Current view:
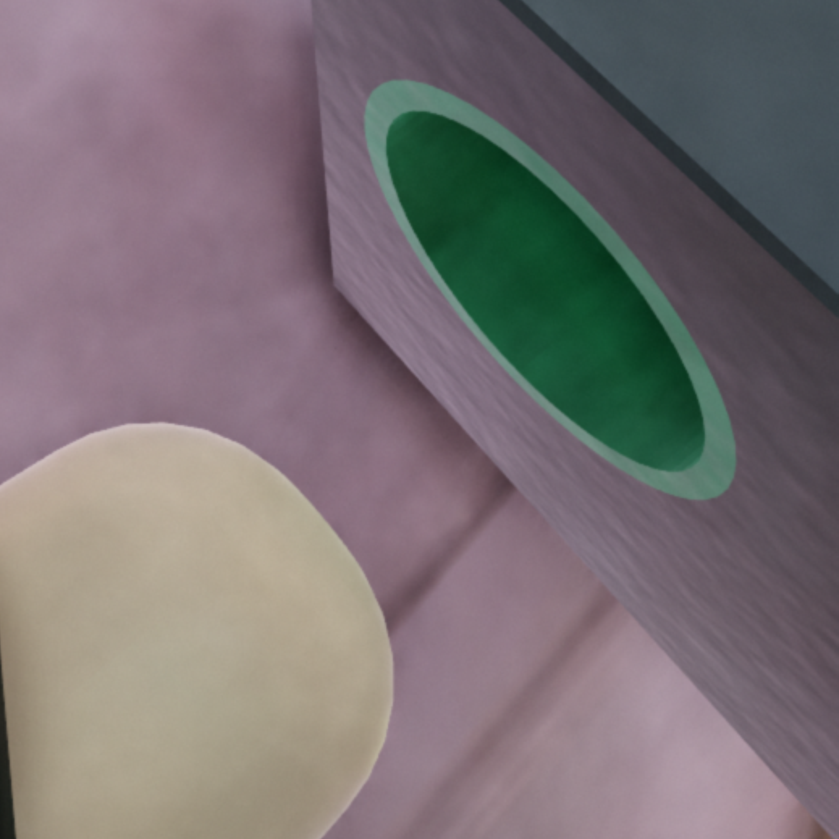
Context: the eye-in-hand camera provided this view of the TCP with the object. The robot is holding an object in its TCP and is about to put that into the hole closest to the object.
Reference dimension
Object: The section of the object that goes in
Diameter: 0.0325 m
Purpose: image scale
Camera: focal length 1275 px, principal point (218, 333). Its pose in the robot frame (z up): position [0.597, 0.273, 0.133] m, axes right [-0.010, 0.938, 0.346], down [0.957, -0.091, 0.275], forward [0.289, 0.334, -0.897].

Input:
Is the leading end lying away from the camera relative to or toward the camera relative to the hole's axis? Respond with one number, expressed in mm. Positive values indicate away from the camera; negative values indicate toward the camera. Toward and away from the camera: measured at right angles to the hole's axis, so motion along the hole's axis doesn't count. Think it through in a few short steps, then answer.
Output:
Leading end at (319, 521), hole at (532, 295)
Gap along the axis ≈ 23.5 mm
Pushed straight in, it lands at (565, 322)
Its miss has a component of 8.1 px toward the camera
Scale that way ≈ 4.35 px/mm
Offset = 8.1 / 4.35 = 1.9 mm
Answer: -1.9
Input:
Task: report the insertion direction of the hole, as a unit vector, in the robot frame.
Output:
[-0.56, 0.83, 0.00]
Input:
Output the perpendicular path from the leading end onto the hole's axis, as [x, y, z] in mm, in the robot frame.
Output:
[-1.3, -0.9, -3.3]
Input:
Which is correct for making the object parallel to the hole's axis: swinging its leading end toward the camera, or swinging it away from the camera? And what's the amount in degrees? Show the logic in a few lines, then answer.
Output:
Leading end at (319, 521)
20 mm back along its center line: (101, 705)
If it were straight, that would be at (99, 700)
The difference has a component of 0.7 px toward the camera
At about 1.93 px/mm, that's 0.7 / 1.93 = 0.4 mm
Its rear end leans asin(0.4 / 20) = 1° that way, so its leading end points away from the camera
Answer: 1° toward
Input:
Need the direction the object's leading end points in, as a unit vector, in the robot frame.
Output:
[-0.56, 0.83, -0.03]
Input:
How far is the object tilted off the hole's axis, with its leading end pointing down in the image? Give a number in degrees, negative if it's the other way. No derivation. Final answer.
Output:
-1
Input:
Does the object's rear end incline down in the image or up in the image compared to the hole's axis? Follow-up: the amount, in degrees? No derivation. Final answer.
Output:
1° down
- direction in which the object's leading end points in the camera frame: [0.77, -0.62, 0.14]
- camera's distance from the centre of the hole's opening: 10.0 cm
